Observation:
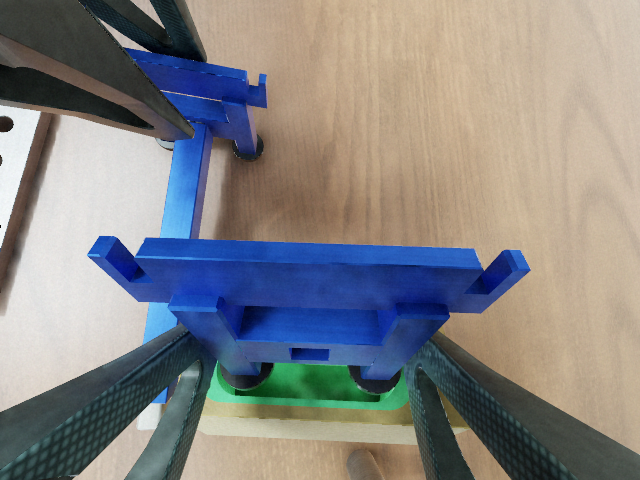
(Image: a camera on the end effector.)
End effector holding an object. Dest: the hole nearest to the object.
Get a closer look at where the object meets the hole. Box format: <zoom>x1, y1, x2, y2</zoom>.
<zoom>160, 170, 470, 480</zoom>
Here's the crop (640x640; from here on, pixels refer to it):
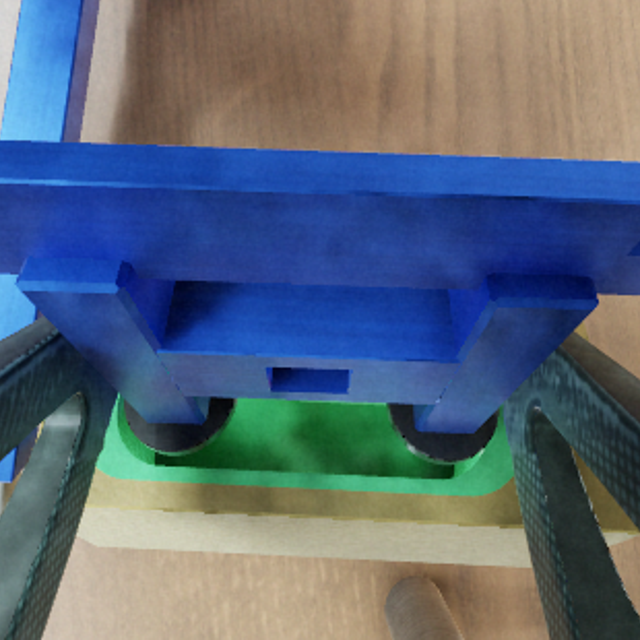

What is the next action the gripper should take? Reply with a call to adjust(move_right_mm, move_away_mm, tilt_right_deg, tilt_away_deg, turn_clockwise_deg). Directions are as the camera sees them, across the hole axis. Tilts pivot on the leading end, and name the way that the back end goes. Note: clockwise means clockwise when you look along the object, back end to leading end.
adjust(-1.8, 0.3, 0, 3, 1)
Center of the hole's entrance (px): (303, 404)
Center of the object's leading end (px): (312, 399)
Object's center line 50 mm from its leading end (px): (310, 299)
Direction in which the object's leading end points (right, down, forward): [-0.02, 0.62, 0.78]
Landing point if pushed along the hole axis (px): (312, 406)
